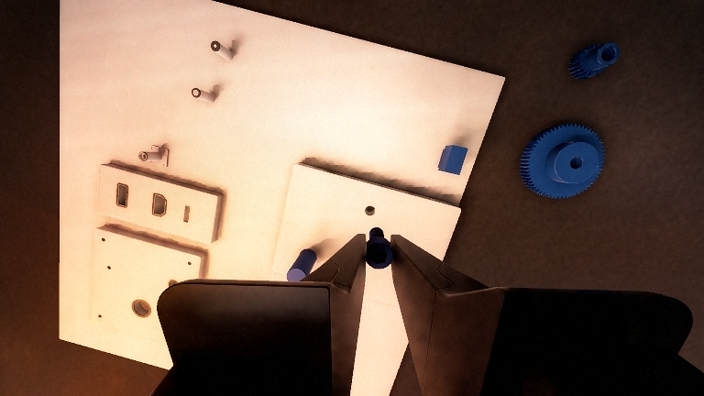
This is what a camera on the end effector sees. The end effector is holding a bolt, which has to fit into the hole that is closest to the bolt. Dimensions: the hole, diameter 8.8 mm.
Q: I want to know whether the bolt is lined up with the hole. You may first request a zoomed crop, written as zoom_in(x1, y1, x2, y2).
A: zoom_in(340, 170, 440, 270)
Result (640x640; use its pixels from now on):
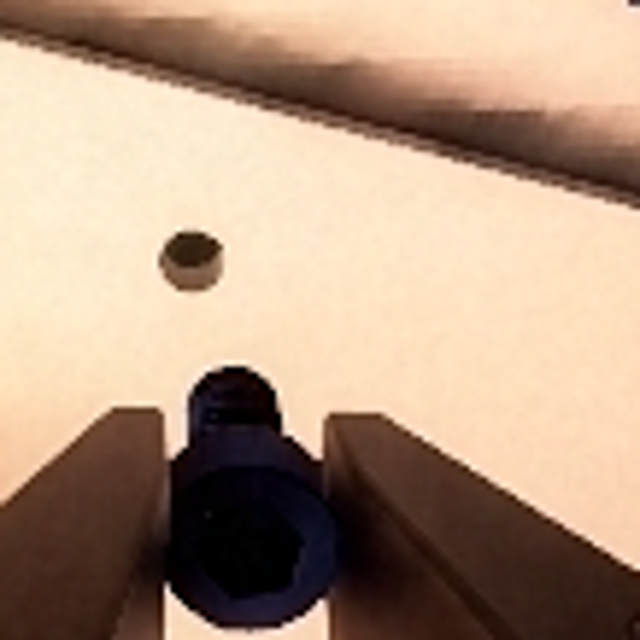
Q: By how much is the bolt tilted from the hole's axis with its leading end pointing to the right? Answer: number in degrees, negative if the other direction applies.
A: 0
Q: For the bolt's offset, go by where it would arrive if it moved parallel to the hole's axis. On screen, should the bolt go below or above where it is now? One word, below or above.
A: below
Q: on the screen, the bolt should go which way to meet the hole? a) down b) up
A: a
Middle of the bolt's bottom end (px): (232, 407)
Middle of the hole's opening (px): (192, 261)
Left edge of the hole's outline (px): (159, 261)
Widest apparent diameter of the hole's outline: 66 px
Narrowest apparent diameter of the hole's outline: 62 px
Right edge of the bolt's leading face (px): (279, 408)
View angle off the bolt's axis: 20°
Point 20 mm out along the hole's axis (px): (195, 300)
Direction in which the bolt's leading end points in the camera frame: [0.06, -0.19, 0.98]
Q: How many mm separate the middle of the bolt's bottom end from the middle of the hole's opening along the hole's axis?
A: Hard to tell when looking along the axis: about 59 to 80 mm. A look from the side would help.
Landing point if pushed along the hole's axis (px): (209, 224)
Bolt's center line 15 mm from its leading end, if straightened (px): (240, 473)
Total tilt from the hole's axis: 0°
